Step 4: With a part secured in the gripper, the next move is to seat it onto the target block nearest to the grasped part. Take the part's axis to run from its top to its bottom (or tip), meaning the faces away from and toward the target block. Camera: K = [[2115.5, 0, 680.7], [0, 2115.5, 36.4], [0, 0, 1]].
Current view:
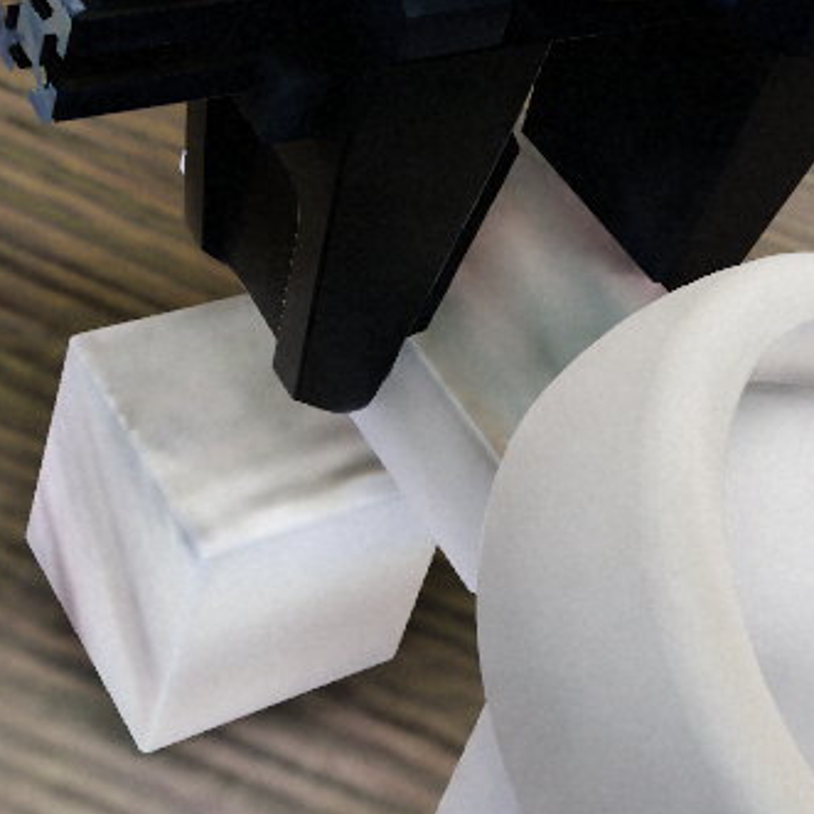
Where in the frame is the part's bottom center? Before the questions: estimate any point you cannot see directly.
(436, 333)

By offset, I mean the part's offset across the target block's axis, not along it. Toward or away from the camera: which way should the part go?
Toward the camera

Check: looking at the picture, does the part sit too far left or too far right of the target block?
Too far right

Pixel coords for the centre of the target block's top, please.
(271, 399)

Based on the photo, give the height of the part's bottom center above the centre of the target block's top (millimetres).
0 mm

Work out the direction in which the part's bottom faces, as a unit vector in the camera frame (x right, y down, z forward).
[-0.32, 0.78, 0.53]
